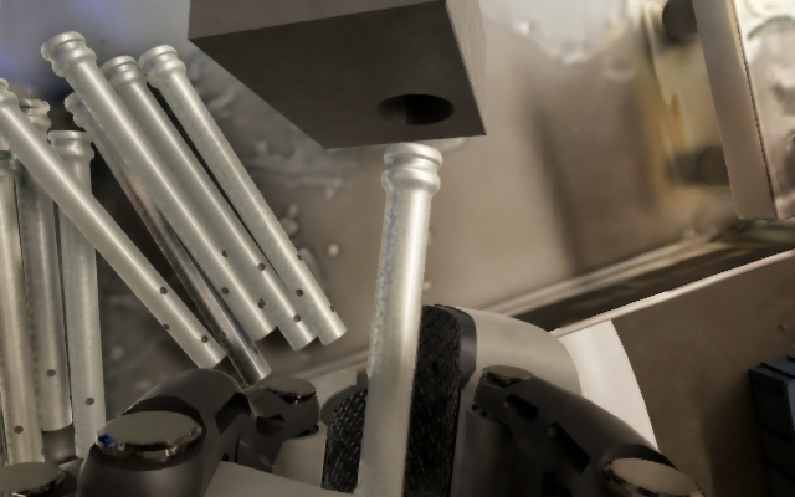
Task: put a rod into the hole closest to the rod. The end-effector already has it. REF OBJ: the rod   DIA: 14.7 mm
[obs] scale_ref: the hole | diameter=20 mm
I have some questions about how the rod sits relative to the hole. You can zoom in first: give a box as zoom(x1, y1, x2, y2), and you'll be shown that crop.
zoom(220, 40, 570, 390)
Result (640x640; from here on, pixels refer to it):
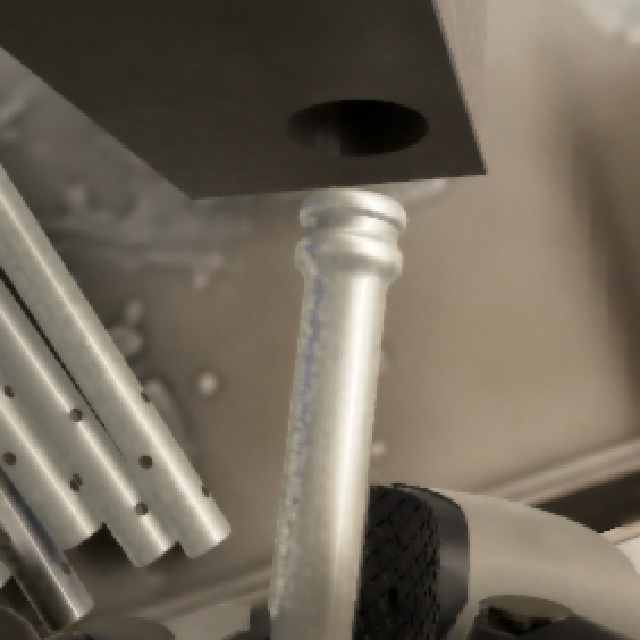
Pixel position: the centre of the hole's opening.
(357, 129)
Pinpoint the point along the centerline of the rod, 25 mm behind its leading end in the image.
(335, 383)
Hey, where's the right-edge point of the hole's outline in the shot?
(428, 129)
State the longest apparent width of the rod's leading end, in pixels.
107
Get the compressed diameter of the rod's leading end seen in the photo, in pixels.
35
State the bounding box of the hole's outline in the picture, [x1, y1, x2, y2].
[286, 99, 428, 155]
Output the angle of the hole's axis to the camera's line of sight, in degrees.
67.4
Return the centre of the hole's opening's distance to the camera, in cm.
14.2 cm
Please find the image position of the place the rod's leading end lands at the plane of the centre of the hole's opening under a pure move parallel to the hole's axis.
(354, 127)
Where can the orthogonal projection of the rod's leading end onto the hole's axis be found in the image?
(357, 207)
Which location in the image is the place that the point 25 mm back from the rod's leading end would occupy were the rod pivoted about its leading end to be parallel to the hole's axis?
(353, 384)
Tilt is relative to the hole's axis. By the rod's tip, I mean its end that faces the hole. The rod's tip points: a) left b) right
b
